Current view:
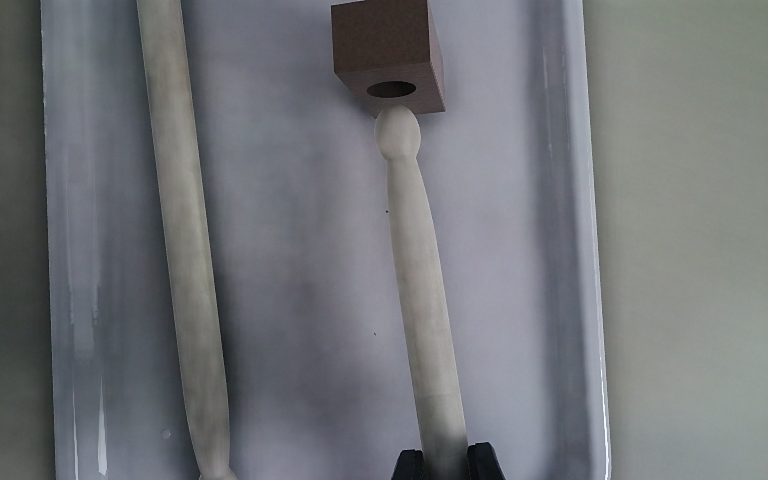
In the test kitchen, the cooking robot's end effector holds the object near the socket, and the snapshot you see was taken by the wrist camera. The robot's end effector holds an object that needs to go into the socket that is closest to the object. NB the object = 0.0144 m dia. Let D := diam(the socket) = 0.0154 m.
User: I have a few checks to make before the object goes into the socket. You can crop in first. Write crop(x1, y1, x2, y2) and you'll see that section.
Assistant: crop(260, 0, 510, 250)
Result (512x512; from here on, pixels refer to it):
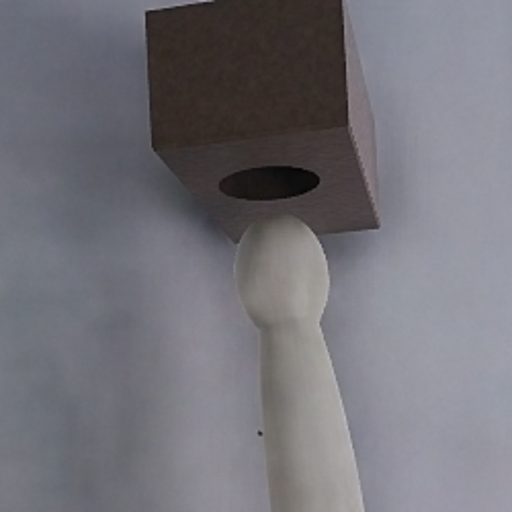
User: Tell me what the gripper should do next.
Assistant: Swing the object's tail end 6 degrees to the left, pivoting on its leading end. Move the object 2.3 mm nearer to the camera. Then push it straight in.
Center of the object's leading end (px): [271, 214]
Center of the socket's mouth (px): [269, 184]
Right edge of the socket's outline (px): [320, 181]
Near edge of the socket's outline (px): [268, 166]
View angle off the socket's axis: 72 degrees
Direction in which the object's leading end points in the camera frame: [-0.15, -0.99, 0.05]
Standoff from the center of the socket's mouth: 4.0 mm
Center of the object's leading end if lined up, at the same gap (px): [270, 210]
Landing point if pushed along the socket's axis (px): [270, 189]
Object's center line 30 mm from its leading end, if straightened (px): [282, 409]
